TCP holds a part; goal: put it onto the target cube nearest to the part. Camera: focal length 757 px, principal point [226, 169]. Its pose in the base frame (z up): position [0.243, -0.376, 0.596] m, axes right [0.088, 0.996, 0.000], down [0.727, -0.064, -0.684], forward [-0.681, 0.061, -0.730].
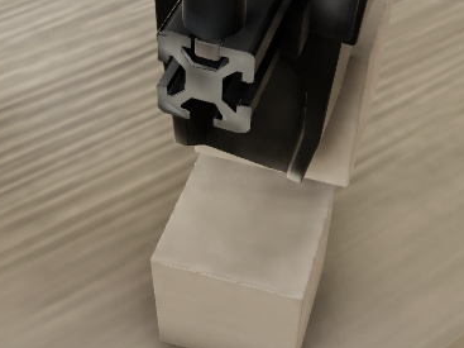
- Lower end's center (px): [289, 119]
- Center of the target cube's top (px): [247, 219]
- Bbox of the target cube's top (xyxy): [148, 151, 337, 299]
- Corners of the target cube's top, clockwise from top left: [199, 151], [337, 182], [303, 299], [148, 259]
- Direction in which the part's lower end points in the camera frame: [0.00, 0.69, 0.72]
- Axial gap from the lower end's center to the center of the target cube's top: 11.5 mm
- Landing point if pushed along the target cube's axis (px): [286, 160]
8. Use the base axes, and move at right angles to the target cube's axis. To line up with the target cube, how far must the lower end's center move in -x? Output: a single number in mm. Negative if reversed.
-14.5
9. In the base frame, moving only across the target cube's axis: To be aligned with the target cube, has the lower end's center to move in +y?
No
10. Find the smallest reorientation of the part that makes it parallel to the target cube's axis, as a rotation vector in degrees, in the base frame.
[0, 0, 0]
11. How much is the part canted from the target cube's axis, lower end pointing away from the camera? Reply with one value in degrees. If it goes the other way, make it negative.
-0.5
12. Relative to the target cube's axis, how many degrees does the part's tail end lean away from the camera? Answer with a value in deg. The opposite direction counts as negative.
0.5
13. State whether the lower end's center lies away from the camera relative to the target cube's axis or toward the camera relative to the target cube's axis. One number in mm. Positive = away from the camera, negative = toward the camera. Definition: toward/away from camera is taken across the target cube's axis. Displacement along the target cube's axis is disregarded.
15.9
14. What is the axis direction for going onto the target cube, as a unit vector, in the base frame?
[0.00, 0.00, -1.00]
